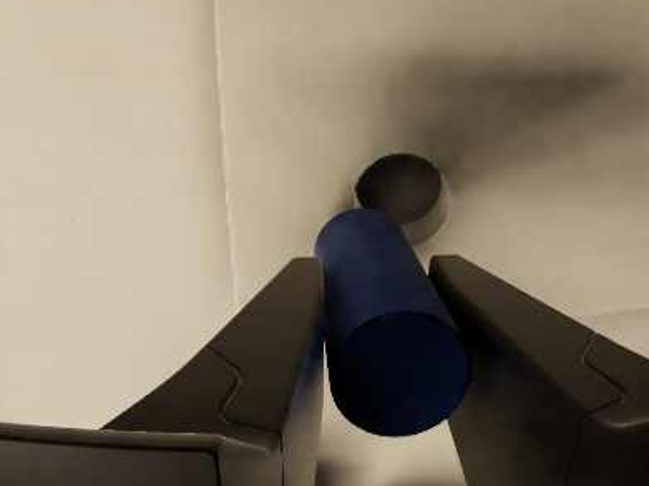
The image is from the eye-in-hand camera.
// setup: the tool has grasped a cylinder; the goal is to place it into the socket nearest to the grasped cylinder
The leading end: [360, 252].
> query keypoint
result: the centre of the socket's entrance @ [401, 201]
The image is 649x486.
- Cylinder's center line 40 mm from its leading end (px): [391, 346]
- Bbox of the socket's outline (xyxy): [353, 154, 449, 246]
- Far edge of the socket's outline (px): [404, 246]
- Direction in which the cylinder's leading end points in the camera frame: [-0.06, -0.12, 0.99]
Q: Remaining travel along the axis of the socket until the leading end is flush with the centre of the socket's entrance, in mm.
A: Can't tell exactly from nearly end-on: about 0 to 8 mm. A look from the side would help.
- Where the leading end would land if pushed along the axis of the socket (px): [360, 248]
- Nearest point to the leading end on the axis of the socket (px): [402, 204]
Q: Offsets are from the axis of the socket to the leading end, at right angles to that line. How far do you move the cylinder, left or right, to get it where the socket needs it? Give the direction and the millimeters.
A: 7.8 mm right
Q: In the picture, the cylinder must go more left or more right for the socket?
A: More right
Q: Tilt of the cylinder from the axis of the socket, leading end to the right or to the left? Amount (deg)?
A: Left, 6 deg
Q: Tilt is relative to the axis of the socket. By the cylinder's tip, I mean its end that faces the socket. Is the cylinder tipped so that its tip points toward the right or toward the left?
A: Its tip points toward the left.
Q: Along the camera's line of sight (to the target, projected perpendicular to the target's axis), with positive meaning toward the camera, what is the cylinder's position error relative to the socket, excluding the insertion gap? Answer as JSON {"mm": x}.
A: {"mm": -8.2}
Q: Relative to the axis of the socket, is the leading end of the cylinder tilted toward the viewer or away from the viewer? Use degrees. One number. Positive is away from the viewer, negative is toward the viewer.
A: 1
